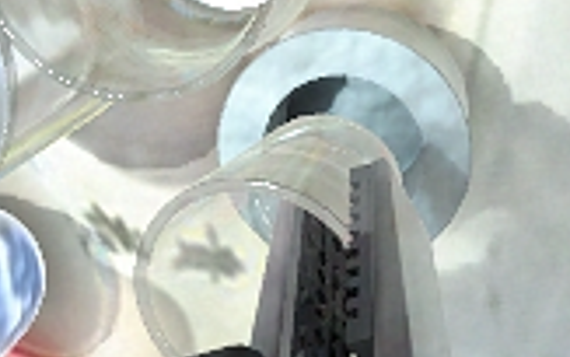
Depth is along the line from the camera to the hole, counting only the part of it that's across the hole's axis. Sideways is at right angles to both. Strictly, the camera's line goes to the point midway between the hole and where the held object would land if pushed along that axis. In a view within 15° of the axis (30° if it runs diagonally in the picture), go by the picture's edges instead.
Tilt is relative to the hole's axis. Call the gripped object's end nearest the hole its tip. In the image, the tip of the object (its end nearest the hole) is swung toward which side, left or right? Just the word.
right
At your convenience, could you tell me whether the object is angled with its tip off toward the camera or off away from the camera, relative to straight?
Toward
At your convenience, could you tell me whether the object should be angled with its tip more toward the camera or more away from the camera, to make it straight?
Away
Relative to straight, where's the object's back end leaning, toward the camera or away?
It's leaning away from the camera.
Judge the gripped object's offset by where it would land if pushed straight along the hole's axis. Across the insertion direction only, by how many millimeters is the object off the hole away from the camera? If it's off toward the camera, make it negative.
+2.3 mm
